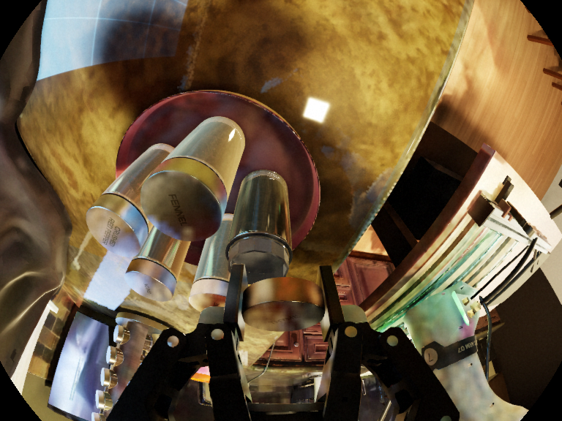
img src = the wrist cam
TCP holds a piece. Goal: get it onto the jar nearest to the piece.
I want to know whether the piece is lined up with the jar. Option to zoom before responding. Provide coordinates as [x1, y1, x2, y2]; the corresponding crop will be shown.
[160, 190, 360, 390]
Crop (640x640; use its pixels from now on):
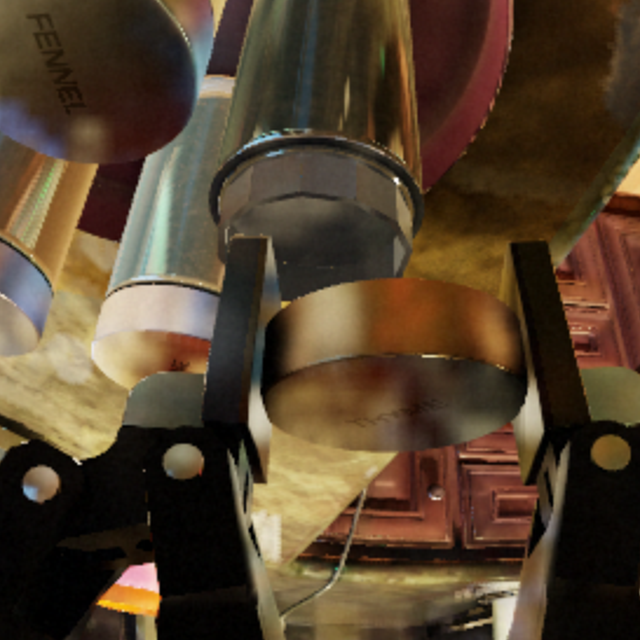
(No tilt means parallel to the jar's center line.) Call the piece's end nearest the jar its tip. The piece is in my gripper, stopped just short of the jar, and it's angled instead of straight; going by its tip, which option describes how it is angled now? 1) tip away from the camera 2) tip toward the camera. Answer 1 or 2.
2
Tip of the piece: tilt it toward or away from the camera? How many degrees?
Away, 2°
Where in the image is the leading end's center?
(392, 344)
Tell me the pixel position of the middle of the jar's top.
(312, 255)
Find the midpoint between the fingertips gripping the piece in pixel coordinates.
(391, 270)
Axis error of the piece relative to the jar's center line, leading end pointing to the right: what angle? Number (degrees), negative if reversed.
-1
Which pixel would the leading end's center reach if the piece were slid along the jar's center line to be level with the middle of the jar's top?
(390, 247)
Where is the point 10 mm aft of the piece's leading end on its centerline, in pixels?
(395, 397)
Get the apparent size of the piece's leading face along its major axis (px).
258 px
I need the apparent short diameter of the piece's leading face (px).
115 px
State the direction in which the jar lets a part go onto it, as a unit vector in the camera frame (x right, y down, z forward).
[-0.02, -0.62, 0.78]
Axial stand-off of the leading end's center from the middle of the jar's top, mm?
21 mm
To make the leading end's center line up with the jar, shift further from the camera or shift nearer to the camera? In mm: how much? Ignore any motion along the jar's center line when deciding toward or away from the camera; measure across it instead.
Further, 3 mm
